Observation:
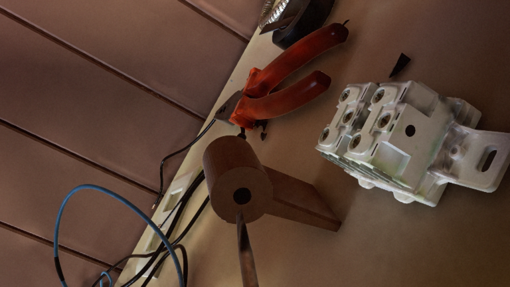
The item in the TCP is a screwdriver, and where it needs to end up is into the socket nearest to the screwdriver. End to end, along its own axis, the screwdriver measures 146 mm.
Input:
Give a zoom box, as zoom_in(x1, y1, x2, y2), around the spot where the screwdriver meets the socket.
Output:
zoom_in(120, 107, 300, 287)
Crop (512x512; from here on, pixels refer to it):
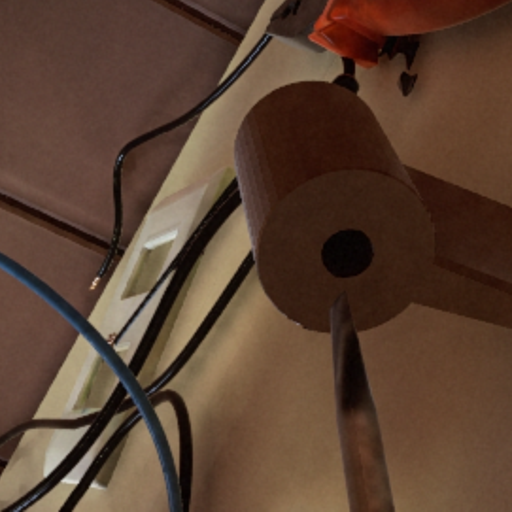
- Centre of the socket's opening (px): (347, 253)
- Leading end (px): (337, 301)
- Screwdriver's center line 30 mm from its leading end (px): (369, 496)
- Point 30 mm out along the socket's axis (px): (386, 355)
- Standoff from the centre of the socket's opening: 24.1 mm
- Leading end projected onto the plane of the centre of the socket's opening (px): (312, 224)

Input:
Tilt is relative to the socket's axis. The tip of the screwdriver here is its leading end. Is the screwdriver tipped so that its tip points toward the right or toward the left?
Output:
Its tip points toward the right.

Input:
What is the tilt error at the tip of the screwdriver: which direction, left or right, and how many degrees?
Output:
Right, 7°

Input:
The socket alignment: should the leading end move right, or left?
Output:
Right

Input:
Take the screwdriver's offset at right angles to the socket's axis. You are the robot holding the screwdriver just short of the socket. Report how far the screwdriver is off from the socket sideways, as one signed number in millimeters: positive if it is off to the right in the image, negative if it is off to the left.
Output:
-3.5 mm

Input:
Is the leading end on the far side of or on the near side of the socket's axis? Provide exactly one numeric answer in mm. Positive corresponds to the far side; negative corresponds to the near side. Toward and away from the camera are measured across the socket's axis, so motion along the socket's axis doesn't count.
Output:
-6.4

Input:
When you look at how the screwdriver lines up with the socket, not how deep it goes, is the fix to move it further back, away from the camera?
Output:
Yes

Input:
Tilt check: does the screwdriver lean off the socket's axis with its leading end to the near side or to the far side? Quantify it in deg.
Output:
Near side, 15°
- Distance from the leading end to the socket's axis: 7.3 mm
